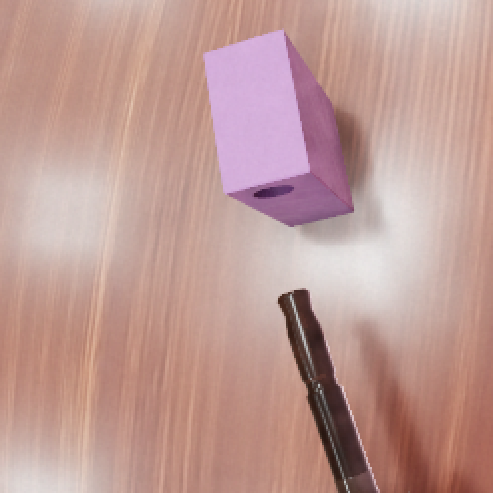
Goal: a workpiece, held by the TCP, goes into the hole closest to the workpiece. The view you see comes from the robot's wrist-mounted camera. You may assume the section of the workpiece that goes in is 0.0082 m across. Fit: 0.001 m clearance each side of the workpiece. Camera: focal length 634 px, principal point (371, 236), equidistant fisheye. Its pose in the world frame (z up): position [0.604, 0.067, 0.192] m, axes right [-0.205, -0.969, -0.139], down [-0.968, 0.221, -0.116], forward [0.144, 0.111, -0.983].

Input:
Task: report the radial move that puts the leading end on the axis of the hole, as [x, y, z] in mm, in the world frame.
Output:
[0.0, -0.1, -0.2]

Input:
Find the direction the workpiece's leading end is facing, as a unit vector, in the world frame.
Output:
[0.99, 0.12, -0.04]

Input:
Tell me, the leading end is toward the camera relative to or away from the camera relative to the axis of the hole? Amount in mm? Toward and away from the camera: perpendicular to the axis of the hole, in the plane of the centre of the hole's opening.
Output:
0.2 mm toward

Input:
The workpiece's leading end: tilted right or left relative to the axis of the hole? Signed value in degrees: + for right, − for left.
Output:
-6.1

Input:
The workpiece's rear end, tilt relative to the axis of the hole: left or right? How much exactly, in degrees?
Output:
6.1° right

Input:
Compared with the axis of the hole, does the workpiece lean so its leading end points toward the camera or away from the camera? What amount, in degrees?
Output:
3.7° away
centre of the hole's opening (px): (274, 191)
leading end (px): (292, 293)
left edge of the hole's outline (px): (253, 195)
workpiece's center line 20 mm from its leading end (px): (318, 375)
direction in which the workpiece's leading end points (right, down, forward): [-0.31, -0.93, 0.19]
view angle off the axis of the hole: 76.1°
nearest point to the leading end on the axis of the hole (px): (293, 293)
